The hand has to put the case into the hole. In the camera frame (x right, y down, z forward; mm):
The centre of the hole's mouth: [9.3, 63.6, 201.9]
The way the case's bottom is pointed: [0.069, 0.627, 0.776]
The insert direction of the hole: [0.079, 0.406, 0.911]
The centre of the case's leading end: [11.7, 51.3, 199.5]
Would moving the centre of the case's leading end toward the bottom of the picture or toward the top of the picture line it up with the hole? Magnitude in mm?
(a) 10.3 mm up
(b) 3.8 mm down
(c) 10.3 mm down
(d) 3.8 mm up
c
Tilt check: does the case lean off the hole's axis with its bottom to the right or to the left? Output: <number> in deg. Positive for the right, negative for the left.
0
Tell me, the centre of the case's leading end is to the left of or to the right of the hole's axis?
right
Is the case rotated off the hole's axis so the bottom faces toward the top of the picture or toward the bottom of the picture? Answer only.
down
